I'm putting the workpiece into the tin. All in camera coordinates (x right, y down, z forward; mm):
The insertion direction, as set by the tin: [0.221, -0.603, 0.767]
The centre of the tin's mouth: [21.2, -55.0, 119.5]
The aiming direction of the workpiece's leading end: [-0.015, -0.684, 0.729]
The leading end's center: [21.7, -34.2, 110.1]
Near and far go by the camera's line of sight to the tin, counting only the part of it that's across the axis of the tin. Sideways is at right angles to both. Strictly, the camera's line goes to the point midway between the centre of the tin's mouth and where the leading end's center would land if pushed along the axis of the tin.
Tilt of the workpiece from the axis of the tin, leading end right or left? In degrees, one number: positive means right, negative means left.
-14.2
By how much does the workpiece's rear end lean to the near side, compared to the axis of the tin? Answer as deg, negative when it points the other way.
-3.1
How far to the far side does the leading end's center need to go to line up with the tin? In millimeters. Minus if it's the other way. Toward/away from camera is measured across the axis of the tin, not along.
-10
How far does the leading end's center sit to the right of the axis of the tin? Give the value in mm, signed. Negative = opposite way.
6
